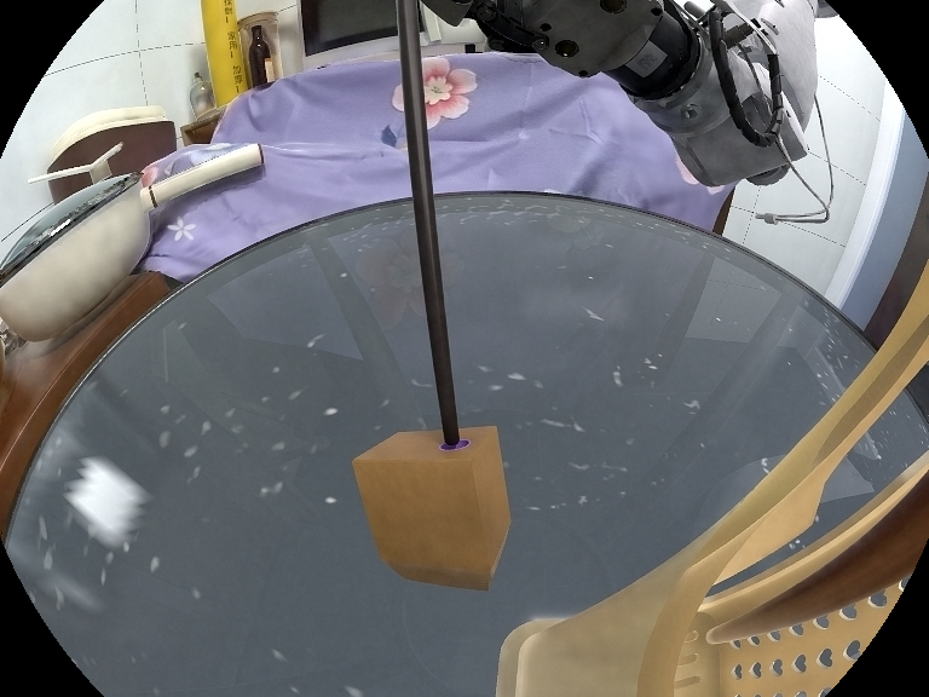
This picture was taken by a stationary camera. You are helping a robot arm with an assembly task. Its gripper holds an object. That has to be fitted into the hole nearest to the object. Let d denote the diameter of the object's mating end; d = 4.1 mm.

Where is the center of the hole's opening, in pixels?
(454, 444)
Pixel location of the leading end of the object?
(452, 444)
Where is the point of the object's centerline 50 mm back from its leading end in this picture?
(426, 232)
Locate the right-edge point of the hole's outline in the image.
(469, 442)
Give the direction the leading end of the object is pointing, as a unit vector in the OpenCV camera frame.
[0.12, 0.99, 0.02]
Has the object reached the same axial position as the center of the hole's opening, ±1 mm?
yes
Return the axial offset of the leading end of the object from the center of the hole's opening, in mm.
0.1 mm
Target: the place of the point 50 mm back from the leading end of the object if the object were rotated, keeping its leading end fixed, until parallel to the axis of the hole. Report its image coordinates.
(416, 233)
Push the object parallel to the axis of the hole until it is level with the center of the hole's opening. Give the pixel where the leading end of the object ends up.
(452, 444)
